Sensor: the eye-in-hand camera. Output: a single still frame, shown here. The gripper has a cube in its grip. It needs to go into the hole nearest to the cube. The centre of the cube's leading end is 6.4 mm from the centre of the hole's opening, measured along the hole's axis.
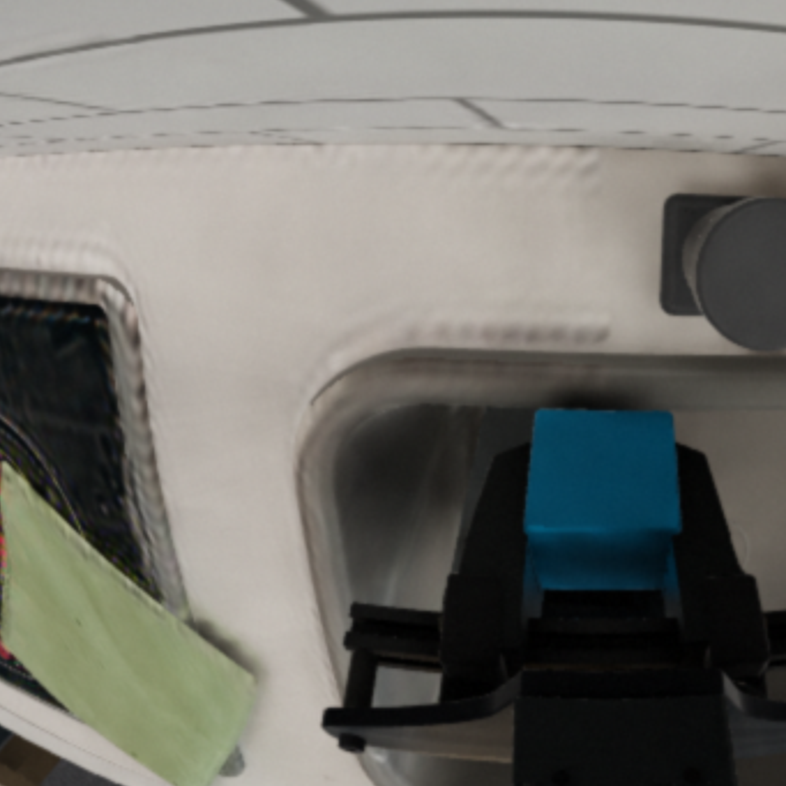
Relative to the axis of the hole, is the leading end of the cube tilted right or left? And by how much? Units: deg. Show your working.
Leading end at (599, 533)
20 mm back along its center line: (603, 491)
If it were straight, that would be at (605, 484)
The difference has a component of 0.9 px left
At about 4.68 px/mm, that's 0.9 / 4.68 = 0.2 mm
Its tail end leans asin(0.2 / 20) = 1° that way, so its leading end points right
Final answer: Right, 1 deg

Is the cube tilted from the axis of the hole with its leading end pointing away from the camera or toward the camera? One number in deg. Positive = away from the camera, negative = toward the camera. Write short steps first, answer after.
Leading end at (599, 533)
20 mm back along its center line: (603, 491)
If it were straight, that would be at (605, 484)
The difference has a component of 7.2 px toward the camera
At about 3.64 px/mm, that's 7.2 / 3.64 = 2.0 mm
Its tail end leans asin(2.0 / 20) = 6° that way, so its leading end points away from the camera
Final answer: 6

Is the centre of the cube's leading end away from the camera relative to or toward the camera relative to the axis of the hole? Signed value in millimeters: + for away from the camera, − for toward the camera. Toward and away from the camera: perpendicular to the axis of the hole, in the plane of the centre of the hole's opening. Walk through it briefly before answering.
Leading end at (599, 533), hole at (570, 544)
Gap along the axis ≈ 6.4 mm
Pushed straight in, it lands at (598, 547)
Its miss has a component of 1.3 px toward the camera
Scale that way ≈ 3.35 px/mm
Offset = 1.3 / 3.35 = 0.4 mm
Final answer: -0.4

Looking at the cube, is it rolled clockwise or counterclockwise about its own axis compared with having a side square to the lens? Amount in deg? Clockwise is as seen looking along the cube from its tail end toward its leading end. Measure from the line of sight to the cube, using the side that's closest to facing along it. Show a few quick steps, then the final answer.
Across its leading end, its midline runs from (535, 530) to (663, 535)
Square to the camera, that would run from (536, 527) to (663, 539)
So it's rolled about 4° counterclockwise
Final answer: Counterclockwise, 4 deg
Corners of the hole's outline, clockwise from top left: (509, 484), (638, 492), (641, 608), (492, 599)
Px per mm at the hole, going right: 4.1
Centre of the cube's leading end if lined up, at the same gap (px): (570, 530)
